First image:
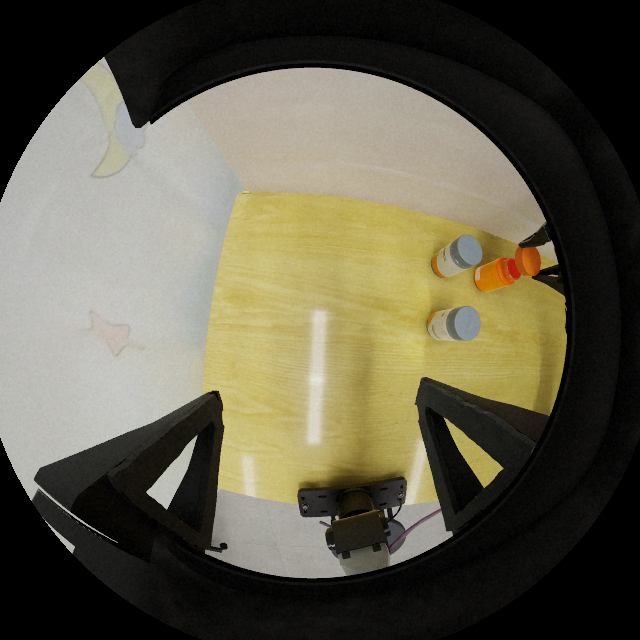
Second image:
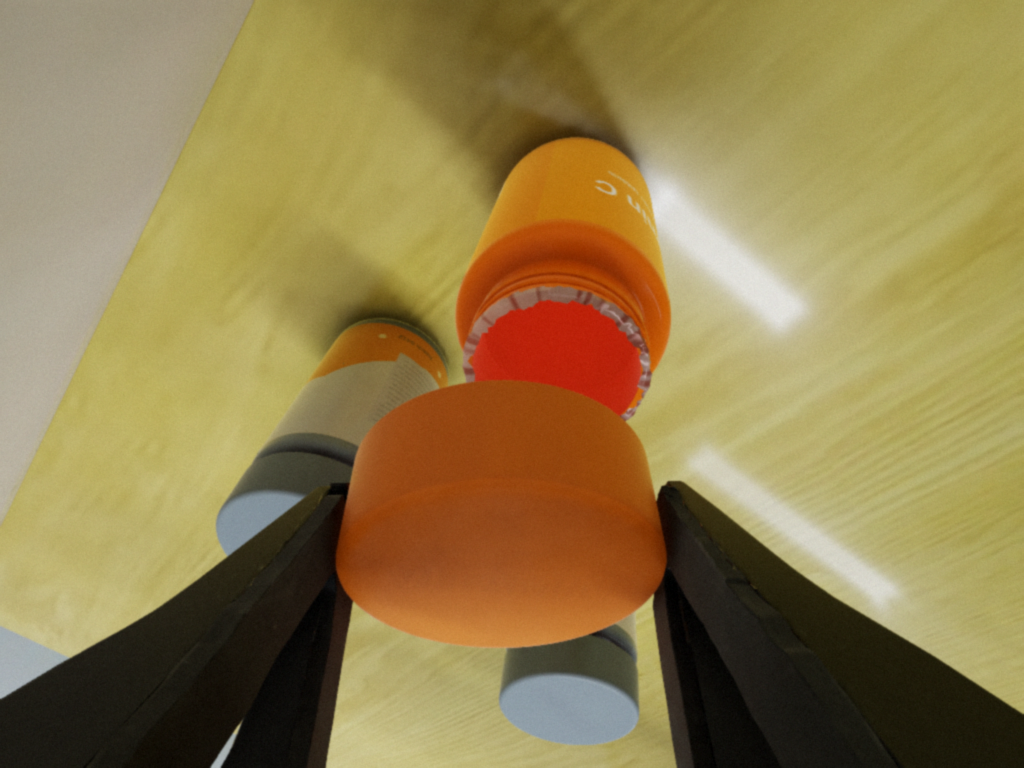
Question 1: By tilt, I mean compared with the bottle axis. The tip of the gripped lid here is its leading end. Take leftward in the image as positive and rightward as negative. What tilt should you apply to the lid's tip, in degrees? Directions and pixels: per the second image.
-9°

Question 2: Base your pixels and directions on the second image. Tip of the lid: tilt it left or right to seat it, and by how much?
Right by 9°

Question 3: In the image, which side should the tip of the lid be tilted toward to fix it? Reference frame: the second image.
Right

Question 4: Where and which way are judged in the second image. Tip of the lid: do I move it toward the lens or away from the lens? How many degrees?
Away from the lens, 7°

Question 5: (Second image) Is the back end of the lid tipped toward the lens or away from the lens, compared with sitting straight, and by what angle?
Away from the lens, 7°

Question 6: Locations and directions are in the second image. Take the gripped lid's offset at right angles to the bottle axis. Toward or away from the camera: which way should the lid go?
Toward the camera

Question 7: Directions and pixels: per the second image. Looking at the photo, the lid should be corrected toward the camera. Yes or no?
Yes

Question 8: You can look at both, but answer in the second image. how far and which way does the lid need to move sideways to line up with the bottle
7 mm right

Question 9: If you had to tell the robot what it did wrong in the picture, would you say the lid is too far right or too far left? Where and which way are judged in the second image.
I'd say it's too far left.
